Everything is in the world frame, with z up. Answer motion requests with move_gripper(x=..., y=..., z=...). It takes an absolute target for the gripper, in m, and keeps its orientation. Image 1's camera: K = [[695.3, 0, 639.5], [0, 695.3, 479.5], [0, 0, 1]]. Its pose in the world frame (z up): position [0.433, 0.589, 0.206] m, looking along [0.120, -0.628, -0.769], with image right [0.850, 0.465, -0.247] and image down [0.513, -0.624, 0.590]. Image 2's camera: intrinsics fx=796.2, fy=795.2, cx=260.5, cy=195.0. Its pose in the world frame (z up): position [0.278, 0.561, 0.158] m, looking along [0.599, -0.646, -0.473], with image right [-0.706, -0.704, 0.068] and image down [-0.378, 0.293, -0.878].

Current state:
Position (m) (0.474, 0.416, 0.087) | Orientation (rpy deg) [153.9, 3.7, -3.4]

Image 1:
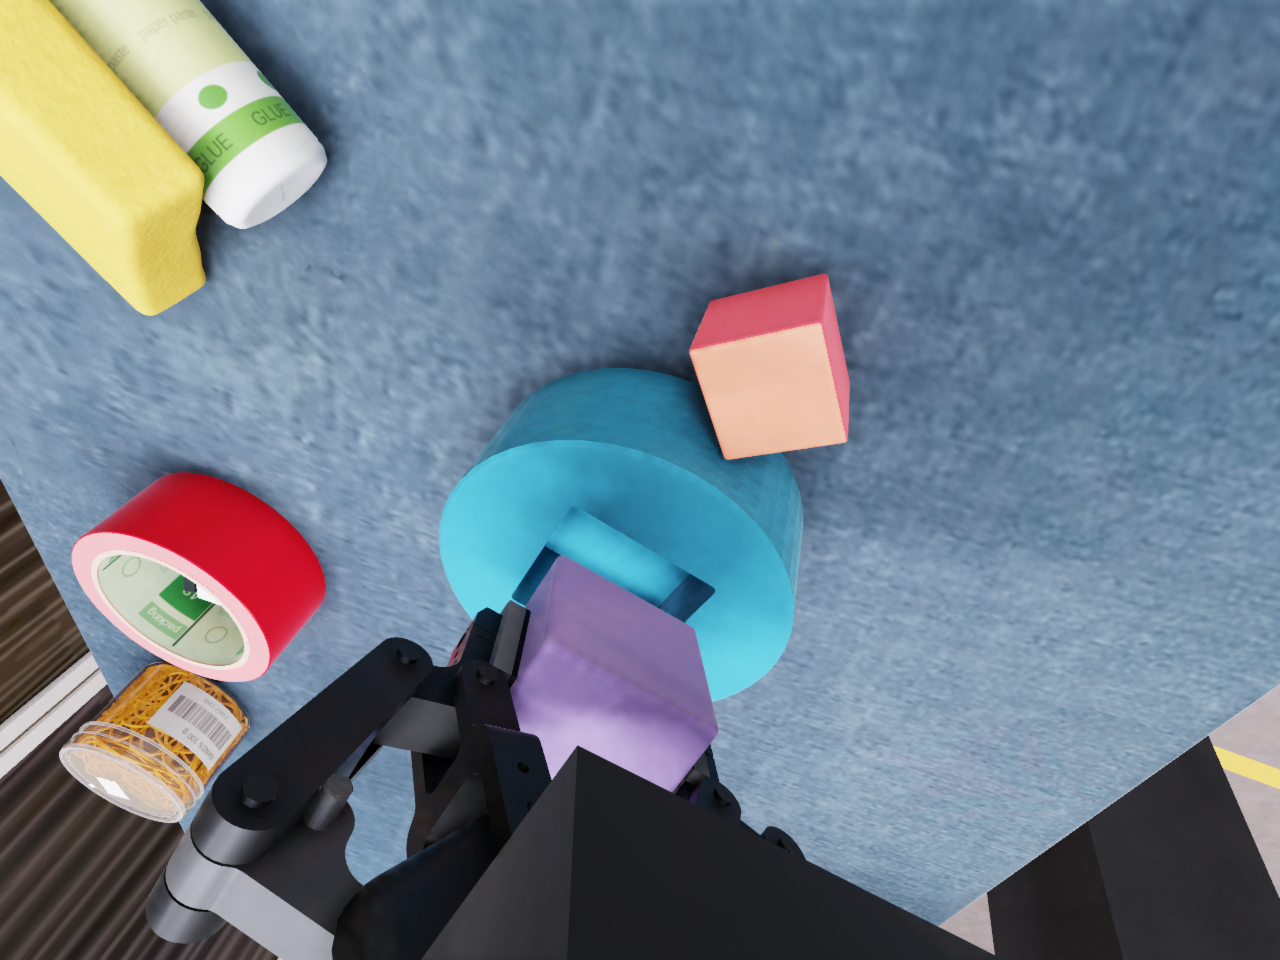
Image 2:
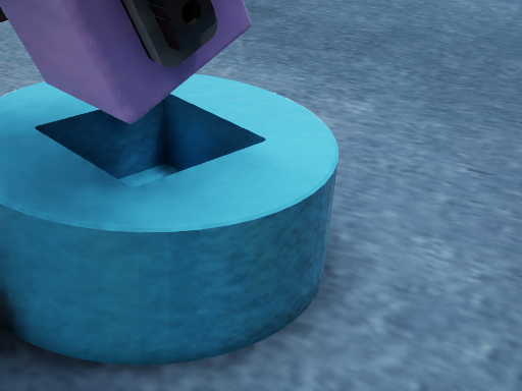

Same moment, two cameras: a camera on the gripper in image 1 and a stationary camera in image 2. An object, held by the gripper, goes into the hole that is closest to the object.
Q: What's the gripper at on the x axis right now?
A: 0.474
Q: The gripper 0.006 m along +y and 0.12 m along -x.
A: move_gripper(x=0.354, y=0.422, z=0.087)
